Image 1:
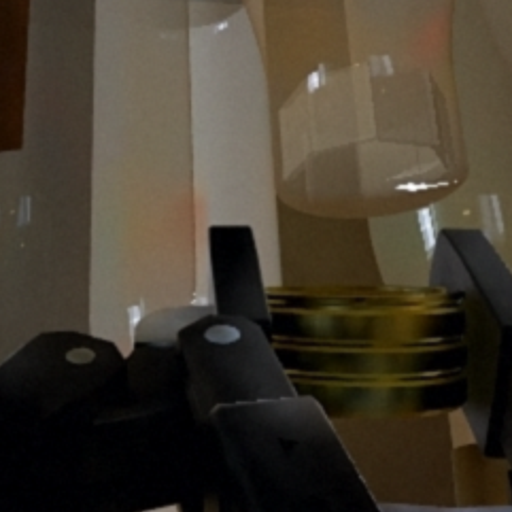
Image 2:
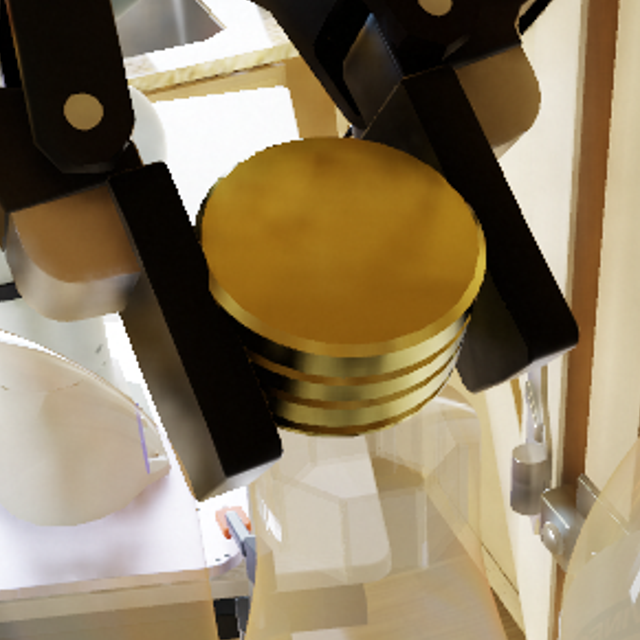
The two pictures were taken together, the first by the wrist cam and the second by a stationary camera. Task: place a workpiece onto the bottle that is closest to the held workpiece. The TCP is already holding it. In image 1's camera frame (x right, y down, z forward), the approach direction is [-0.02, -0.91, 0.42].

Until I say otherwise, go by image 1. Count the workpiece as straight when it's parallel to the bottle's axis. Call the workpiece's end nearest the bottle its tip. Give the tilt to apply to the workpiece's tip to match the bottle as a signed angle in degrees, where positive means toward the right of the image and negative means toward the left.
-5°
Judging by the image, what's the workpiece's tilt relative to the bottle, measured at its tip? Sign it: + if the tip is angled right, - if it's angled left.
5°
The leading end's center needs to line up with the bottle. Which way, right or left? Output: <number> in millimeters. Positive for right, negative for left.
4.3
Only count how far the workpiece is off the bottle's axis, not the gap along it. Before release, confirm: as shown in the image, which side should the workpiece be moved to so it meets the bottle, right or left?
Right
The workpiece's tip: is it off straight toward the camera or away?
Toward, by 21°.
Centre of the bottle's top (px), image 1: (370, 181)
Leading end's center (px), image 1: (355, 289)
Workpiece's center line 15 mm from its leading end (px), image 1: (356, 383)
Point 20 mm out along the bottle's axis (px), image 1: (383, 294)
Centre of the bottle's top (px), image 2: (360, 430)
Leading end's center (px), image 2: (324, 326)
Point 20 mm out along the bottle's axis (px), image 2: (353, 308)
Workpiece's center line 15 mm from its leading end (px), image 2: (337, 249)
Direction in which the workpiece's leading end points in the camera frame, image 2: [0.00, 0.58, 0.82]
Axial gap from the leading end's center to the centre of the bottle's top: 18.9 mm
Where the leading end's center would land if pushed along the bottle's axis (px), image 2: (333, 442)
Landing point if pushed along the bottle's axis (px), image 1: (344, 182)
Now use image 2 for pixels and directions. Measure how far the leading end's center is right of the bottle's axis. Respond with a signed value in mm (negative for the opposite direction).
-3.8
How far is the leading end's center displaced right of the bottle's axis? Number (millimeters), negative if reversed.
-3.8
